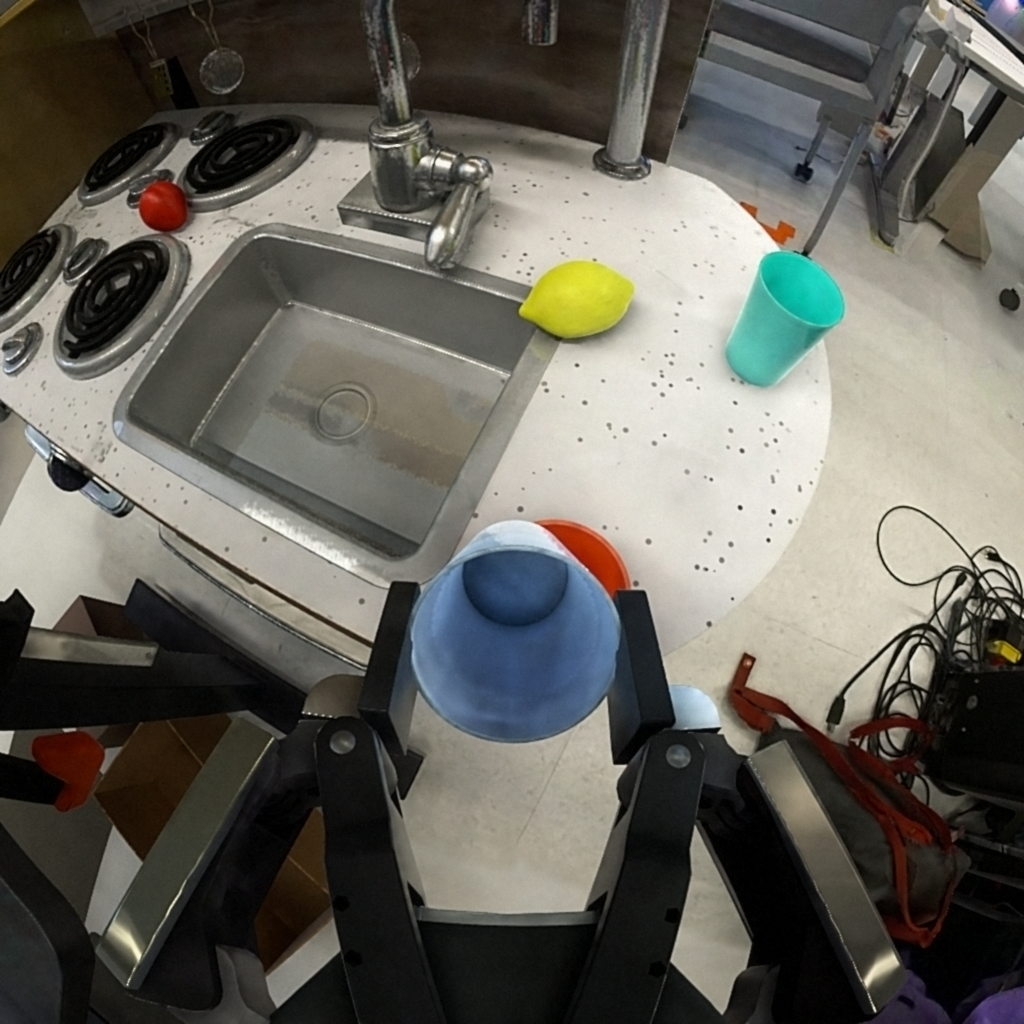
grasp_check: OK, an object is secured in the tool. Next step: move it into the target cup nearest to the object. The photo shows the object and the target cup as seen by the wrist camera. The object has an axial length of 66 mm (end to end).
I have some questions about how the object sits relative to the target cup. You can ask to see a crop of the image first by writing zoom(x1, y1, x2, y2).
zoom(300, 360, 760, 820)
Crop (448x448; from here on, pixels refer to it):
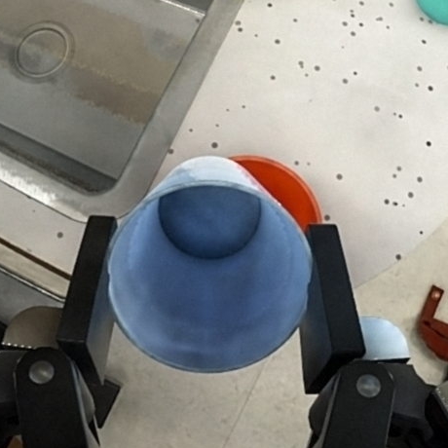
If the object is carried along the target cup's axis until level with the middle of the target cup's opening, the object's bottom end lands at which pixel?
(209, 215)
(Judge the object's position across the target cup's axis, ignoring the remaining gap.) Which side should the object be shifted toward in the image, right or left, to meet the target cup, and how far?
Right, 14.4 mm
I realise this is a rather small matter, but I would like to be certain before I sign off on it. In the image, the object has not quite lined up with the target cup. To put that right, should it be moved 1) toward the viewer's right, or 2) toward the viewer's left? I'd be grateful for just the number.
1
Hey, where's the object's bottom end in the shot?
(209, 209)
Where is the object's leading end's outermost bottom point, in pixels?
(209, 259)
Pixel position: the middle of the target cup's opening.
(247, 228)
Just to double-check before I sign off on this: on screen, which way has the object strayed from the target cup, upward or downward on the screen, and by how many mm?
Upward, 5.3 mm
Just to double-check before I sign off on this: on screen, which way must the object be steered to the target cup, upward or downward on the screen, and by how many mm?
Downward, 5.3 mm
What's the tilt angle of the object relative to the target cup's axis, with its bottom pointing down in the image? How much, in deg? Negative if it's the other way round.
-25
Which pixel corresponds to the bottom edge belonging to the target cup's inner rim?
(248, 300)
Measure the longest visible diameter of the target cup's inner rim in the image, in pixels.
142
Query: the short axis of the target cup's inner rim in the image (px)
138
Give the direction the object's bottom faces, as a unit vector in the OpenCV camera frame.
[0.01, -0.14, 0.99]
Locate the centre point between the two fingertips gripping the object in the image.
(209, 241)
